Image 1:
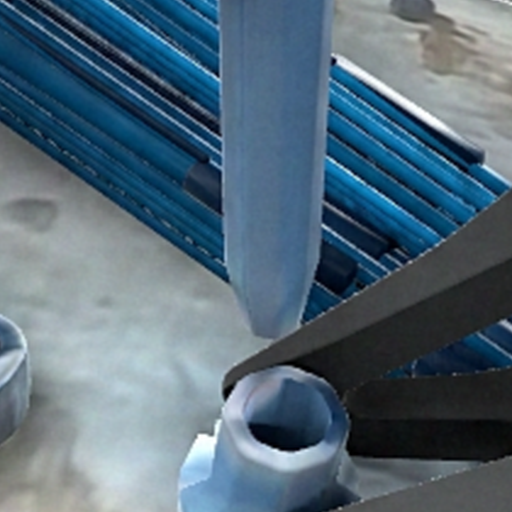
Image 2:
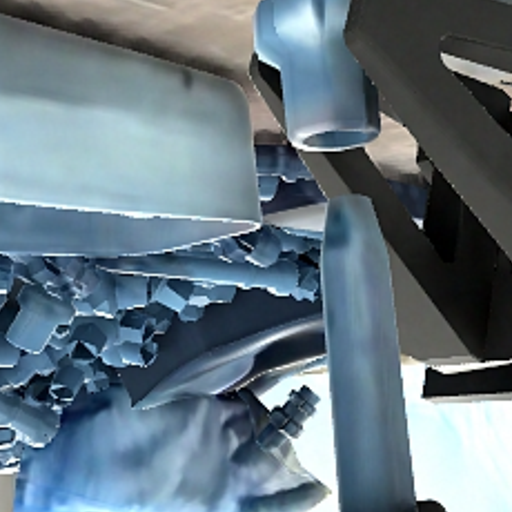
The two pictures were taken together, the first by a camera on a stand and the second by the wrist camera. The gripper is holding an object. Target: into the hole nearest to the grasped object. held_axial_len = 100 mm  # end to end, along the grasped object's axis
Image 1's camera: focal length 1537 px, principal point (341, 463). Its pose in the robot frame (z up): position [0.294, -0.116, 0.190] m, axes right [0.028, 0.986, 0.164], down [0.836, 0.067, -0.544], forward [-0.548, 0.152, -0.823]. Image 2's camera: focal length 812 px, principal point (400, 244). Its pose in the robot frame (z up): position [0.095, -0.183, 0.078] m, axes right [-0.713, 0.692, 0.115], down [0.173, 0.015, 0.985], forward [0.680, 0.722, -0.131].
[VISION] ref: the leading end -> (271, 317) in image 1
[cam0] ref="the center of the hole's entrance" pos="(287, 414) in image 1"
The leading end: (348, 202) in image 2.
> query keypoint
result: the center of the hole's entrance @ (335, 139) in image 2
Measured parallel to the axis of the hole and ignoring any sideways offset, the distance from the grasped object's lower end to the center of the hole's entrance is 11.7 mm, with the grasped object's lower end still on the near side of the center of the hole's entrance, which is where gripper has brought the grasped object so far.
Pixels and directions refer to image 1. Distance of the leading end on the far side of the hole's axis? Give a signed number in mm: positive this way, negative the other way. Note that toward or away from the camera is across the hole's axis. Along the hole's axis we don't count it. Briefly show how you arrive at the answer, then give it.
Image 1: leading end at (271, 317), hole at (287, 414)
Image 2: leading end at (348, 202), hole at (335, 139)
Let g be the gap along the axis, d the offset away from image 1's camera, and s the offset to the right in image 1
s ≈ -4.2 mm
In image 1 it looks 10.3 mm out along the axis: 0.59 g + 0.81 d + 0.02 s = 10.3
In image 2 it looks 9.7 mm out along the axis: 0.96 g - 0.16 d + 0.21 s = 9.7
Solving: g = 11.7 mm, d = 4.3 mm
Answer: 4.3
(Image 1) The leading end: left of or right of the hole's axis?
Left
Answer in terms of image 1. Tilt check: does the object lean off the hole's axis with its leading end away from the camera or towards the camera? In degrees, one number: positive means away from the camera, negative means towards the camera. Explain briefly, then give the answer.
Leading end at (271, 317)
30 mm back along its center line: (276, 101)
If it were straight, that would be at (310, 125)
The difference has a component of 17.9 px away from the camera
At about 7.2 px/mm, that's 17.9 / 7.2 = 2.5 mm
Its tail end leans asin(2.5 / 30) = 5° that way, so its leading end points towards the camera
Answer: -5
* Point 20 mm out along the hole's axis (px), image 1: (312, 308)
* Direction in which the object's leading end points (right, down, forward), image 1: [-0.05, 0.63, 0.77]
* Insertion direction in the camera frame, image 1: [-0.16, 0.54, 0.82]
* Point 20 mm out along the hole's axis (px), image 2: (348, 261)
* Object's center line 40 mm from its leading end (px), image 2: (375, 471)
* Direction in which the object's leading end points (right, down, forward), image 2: [-0.11, -0.95, 0.28]
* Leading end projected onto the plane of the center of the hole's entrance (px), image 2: (340, 128)
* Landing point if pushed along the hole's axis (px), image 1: (259, 378)
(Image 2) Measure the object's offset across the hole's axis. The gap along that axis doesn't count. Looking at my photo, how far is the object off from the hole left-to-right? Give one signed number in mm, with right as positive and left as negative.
+1.0 mm
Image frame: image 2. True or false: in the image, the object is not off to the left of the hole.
True
